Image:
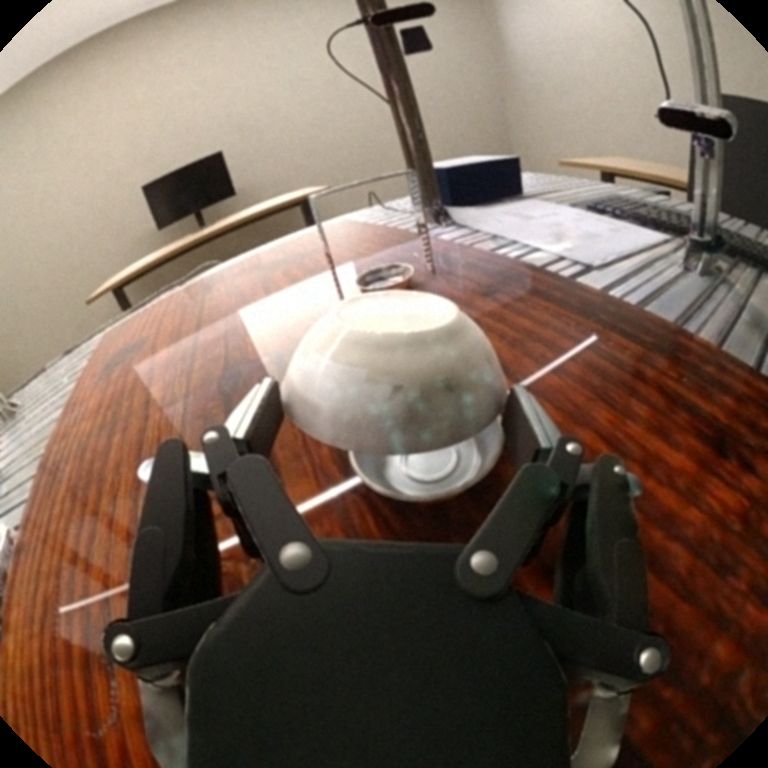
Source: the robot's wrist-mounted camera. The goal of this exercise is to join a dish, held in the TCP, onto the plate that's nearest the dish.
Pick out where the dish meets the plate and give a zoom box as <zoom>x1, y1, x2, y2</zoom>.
<zoom>200, 190, 560, 550</zoom>
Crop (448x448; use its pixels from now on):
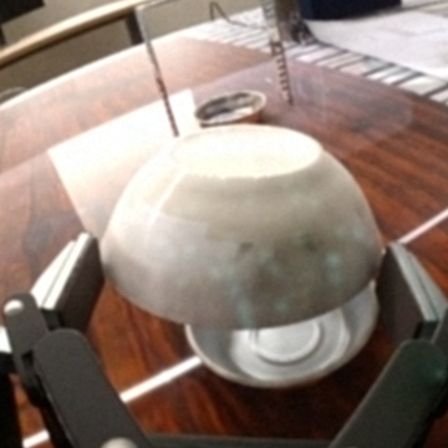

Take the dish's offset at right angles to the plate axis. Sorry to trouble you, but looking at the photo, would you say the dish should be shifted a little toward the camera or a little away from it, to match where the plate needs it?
toward

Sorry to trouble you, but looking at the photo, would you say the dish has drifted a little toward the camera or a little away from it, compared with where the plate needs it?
away
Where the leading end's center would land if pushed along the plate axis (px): (257, 290)
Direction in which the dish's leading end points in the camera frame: [0.01, 0.85, 0.52]
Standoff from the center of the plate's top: 29 mm

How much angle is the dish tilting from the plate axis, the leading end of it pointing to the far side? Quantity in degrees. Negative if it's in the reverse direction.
-6.4

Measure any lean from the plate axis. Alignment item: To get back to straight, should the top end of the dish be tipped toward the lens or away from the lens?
The top end should be tipped 6.4° toward the lens.

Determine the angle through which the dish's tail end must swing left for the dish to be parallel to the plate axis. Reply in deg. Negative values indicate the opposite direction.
12.2

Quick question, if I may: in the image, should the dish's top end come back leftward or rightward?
It should come back 12.2° leftward.
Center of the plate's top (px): (279, 300)
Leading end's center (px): (242, 233)
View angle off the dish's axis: 59.5°
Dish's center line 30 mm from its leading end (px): (243, 153)
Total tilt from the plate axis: 13.7°
